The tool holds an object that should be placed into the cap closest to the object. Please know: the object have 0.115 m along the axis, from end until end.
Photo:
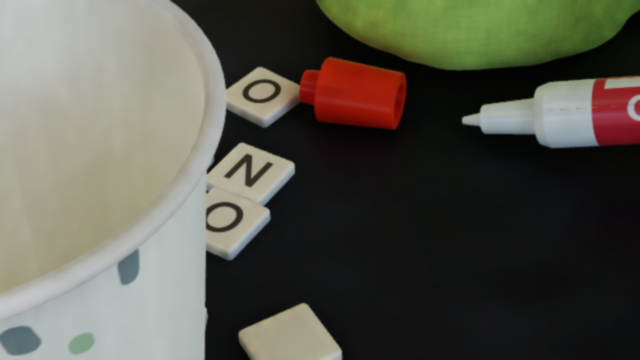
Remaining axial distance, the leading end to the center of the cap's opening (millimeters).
18 mm
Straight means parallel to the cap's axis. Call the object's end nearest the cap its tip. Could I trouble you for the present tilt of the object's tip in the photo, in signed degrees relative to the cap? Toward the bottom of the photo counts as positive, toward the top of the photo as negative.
+12°
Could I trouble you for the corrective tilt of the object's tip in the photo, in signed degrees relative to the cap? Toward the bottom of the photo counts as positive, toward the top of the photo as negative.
-12°
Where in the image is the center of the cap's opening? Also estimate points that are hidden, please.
(399, 101)
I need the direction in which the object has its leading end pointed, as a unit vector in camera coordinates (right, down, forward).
[-0.90, 0.04, 0.43]
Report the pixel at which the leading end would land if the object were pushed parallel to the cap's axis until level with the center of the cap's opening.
(399, 110)
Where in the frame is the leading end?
(462, 120)
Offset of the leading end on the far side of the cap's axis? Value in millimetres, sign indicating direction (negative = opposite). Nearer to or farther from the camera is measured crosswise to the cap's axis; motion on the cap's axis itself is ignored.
3
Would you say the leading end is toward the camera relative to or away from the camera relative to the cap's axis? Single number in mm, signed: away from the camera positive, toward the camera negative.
3
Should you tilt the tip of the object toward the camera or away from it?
toward
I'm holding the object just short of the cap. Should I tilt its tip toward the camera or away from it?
Toward the camera.
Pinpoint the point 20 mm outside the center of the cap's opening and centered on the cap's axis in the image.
(469, 112)
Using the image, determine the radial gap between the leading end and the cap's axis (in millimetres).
4
